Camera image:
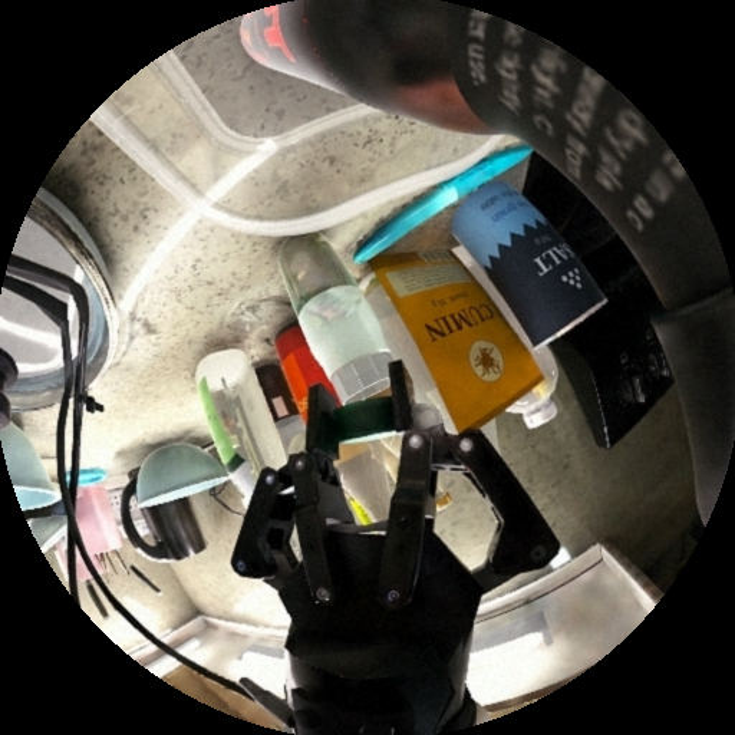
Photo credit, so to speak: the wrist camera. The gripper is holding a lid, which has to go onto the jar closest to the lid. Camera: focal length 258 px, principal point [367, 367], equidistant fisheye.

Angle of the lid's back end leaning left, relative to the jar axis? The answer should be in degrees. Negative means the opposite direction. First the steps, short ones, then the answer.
Leading end at [369, 406]
10 mm back along its center line: [372, 423]
If it were straight, that would be at [377, 422]
The difference has a component of 4.6 px left
At about 1.83 px/mm, that's 4.6 / 1.83 = 2.5 mm
Its back end leans asin(2.5 / 10) = 14° that way, so its leading end points right
Final answer: +14
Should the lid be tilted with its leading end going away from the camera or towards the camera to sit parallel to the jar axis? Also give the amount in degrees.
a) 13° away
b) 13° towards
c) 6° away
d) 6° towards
d
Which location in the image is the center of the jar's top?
[372, 390]
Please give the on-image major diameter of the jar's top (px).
67
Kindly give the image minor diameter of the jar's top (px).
10
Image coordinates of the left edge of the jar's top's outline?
[342, 405]
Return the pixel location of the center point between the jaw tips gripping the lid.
[359, 380]
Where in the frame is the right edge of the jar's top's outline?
[401, 375]
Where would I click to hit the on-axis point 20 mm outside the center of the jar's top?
[389, 423]
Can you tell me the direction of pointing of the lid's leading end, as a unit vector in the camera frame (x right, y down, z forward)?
[-0.20, -0.92, 0.34]
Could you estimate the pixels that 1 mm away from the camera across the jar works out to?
0.3
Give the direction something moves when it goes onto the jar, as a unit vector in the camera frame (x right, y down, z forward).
[-0.44, -0.86, 0.24]
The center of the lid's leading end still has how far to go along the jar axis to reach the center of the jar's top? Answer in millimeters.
6.2 mm
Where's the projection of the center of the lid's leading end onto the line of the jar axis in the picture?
[377, 400]
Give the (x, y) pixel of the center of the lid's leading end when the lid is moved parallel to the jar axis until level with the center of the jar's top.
[364, 396]
